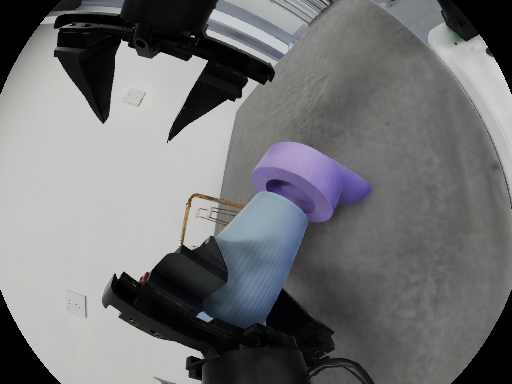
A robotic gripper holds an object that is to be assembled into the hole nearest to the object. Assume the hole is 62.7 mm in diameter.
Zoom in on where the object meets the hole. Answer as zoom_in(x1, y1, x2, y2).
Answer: zoom_in(160, 114, 430, 384)
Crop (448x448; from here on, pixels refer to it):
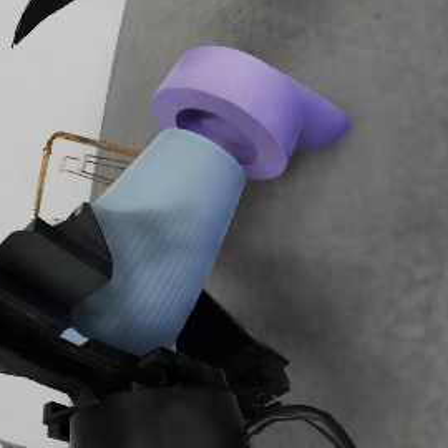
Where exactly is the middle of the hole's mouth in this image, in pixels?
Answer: (215, 139)
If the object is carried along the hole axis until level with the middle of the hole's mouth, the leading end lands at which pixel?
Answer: (221, 126)
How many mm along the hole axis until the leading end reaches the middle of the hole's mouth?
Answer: 25.2 mm
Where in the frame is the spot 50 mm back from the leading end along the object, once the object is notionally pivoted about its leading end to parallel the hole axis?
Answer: (157, 233)
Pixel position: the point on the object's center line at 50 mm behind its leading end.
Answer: (156, 232)
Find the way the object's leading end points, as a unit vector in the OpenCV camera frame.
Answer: [0.53, -0.75, 0.39]
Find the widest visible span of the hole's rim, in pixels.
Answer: 92 px
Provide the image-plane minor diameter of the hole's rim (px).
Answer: 39 px
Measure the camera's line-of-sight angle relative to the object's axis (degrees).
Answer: 67 degrees
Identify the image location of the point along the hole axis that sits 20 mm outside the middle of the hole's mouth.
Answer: (201, 163)
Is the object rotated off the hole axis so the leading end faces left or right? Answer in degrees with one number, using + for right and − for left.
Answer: 1
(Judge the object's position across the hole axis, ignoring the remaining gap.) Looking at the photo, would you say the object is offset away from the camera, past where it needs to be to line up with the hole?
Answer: No
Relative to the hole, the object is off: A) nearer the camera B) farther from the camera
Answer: A
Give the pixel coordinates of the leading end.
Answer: (202, 159)
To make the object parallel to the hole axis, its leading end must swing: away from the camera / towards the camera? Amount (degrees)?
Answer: Towards, 2 degrees
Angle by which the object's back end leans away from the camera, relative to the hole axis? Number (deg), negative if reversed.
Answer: -2
